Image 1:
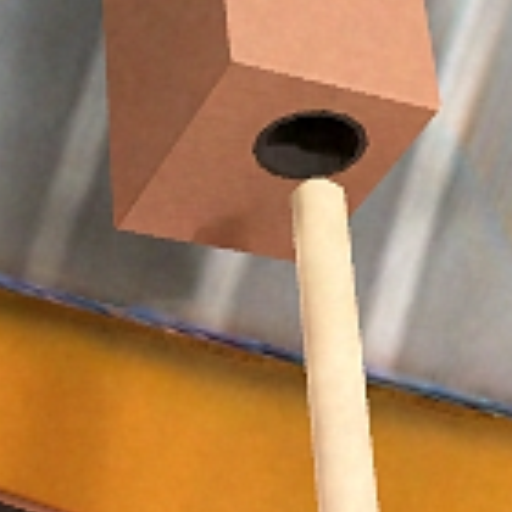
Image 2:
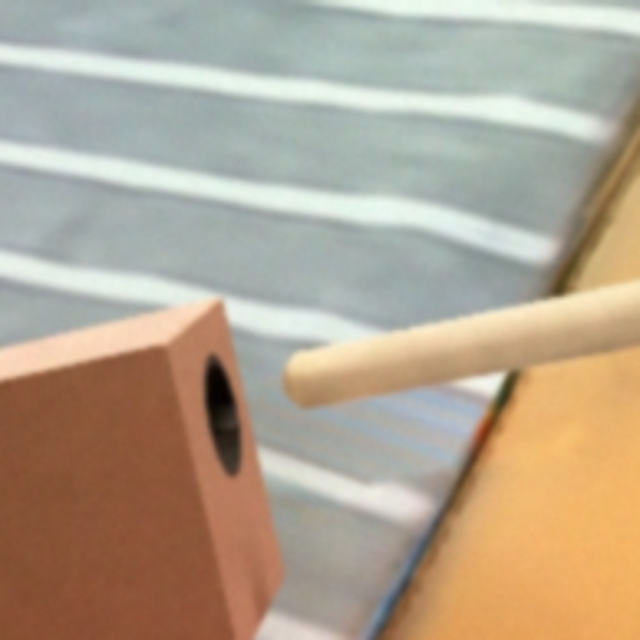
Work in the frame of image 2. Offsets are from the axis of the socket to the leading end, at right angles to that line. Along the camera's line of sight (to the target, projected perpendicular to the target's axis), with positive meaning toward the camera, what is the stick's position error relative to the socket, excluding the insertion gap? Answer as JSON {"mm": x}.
{"mm": 1.2}
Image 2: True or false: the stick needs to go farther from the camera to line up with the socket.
True
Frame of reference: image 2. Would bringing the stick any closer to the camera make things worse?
Yes
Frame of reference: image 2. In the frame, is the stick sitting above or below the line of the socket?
Above
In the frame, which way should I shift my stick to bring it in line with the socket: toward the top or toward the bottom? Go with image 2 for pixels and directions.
bottom
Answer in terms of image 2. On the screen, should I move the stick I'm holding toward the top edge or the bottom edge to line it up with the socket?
bottom
